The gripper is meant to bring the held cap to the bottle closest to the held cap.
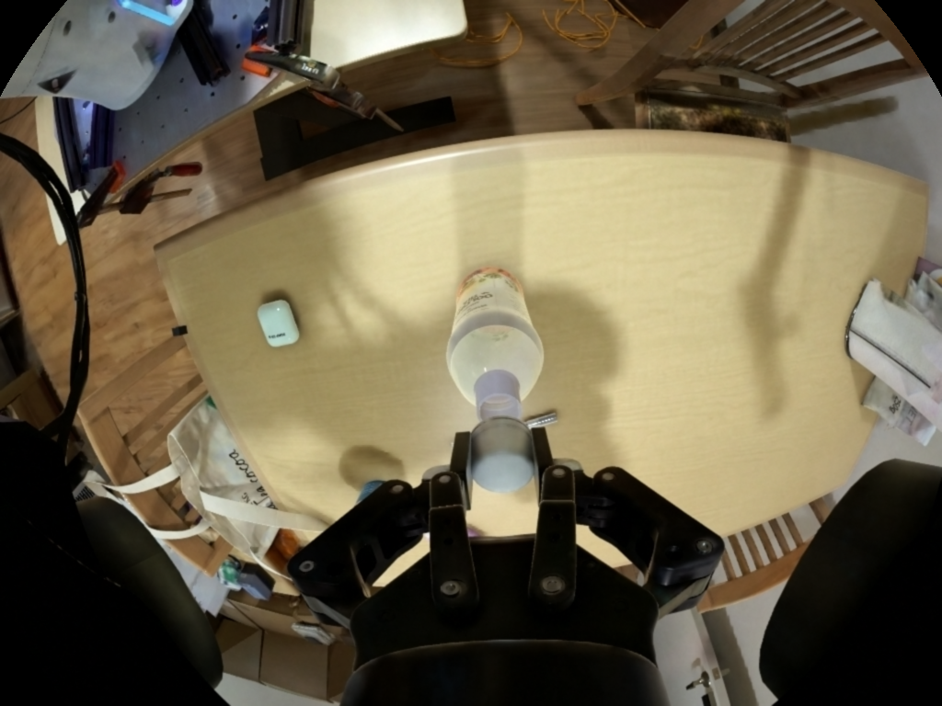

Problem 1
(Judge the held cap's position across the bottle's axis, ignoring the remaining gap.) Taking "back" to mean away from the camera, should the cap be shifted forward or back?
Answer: forward

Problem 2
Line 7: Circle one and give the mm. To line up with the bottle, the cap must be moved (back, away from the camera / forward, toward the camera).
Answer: Forward, toward the camera, 3.2 mm
